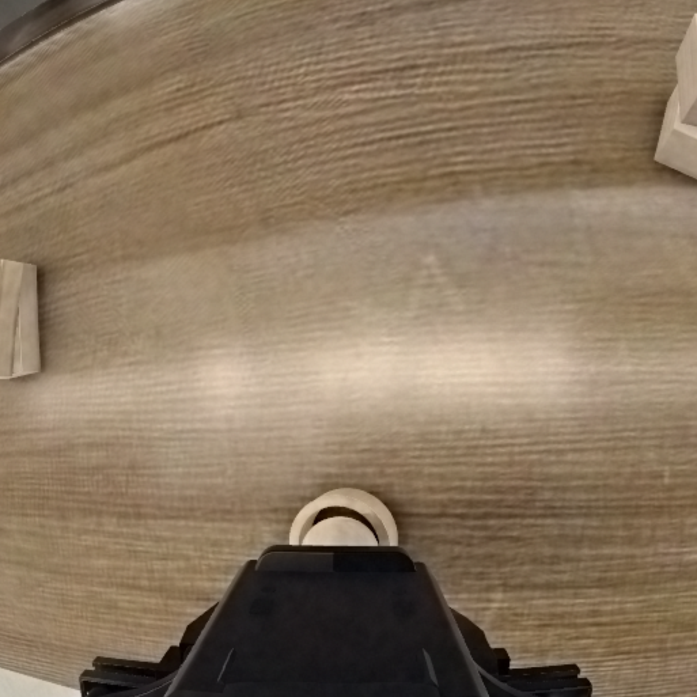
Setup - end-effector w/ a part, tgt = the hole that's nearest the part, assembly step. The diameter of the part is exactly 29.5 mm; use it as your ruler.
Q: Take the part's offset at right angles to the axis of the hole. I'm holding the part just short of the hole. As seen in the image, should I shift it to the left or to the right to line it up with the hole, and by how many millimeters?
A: To the left, 2.7 mm
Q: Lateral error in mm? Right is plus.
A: 2.7 mm
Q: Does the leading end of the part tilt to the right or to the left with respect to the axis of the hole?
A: Left
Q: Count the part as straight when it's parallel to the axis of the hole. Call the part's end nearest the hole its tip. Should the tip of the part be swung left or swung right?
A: It should be swung right.
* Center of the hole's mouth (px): (338, 547)
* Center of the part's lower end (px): (339, 554)
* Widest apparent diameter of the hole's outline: 83 px
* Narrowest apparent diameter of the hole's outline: 76 px
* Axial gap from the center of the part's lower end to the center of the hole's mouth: 7.2 mm
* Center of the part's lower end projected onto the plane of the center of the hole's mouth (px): (345, 549)
